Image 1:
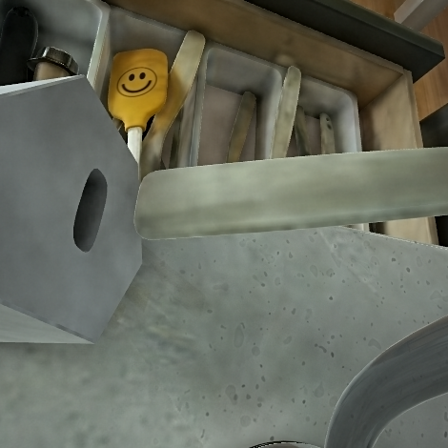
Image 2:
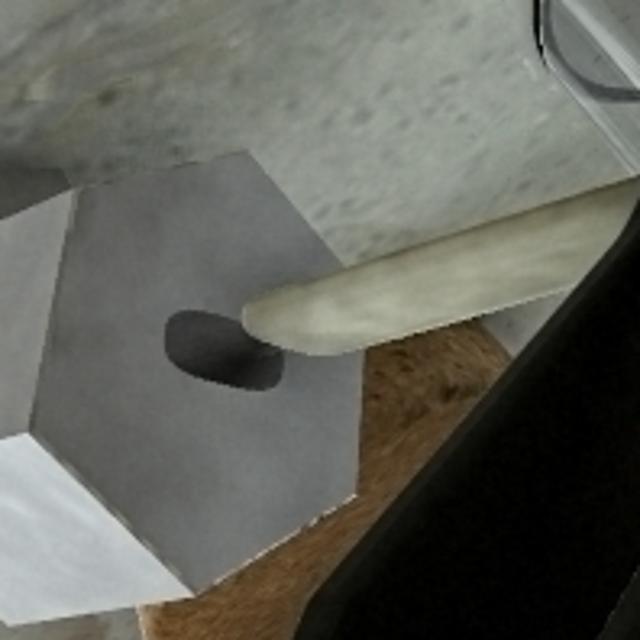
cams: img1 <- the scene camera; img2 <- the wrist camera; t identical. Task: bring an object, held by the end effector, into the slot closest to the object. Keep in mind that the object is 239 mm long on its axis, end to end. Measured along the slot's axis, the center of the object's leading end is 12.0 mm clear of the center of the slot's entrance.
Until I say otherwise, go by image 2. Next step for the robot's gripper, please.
It's lined up and straight, so guide it straight in.
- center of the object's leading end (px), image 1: (140, 205)
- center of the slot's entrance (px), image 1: (91, 208)
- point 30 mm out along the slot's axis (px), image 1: (216, 201)
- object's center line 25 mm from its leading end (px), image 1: (248, 195)
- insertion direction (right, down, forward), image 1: [-0.98, 0.04, 0.18]
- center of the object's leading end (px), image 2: (283, 331)
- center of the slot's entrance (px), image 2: (226, 351)
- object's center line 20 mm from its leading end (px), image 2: (387, 299)
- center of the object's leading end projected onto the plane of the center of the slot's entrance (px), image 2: (224, 348)
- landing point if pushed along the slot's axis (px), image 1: (92, 208)
